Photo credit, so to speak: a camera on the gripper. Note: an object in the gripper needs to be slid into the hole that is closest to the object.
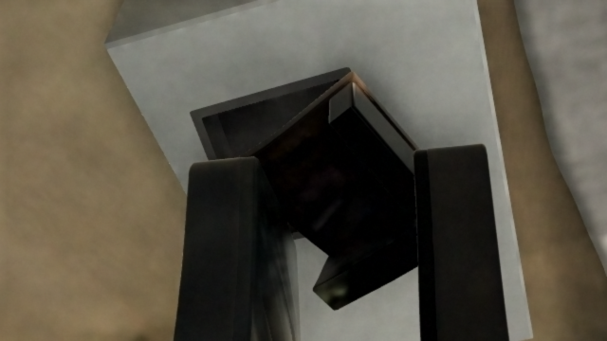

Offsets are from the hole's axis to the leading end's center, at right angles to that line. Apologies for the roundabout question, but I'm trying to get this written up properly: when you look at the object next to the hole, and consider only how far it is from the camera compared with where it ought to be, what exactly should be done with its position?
Move it farther from the camera

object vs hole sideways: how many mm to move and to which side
6 mm, left

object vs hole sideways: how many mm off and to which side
6 mm, right

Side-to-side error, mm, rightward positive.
6 mm

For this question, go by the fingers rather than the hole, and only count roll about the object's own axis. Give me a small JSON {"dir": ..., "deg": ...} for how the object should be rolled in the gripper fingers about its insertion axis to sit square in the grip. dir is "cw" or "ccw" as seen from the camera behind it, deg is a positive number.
{"dir": "cw", "deg": 30}

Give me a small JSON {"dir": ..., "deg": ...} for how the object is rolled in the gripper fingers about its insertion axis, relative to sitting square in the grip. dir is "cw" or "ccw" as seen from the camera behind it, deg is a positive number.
{"dir": "ccw", "deg": 30}

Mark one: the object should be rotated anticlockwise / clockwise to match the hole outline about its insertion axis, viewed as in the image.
clockwise

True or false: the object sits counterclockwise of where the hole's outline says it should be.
True.

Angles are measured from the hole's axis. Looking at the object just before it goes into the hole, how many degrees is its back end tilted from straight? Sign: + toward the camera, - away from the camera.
+6°

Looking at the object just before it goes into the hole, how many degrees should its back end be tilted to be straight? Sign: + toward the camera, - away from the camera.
-6°

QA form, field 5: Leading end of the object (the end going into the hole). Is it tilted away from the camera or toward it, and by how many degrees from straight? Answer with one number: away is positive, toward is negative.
6°

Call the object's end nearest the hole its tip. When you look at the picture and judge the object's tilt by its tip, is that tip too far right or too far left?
The tip is too far right.

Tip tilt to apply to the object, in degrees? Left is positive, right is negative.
+2°
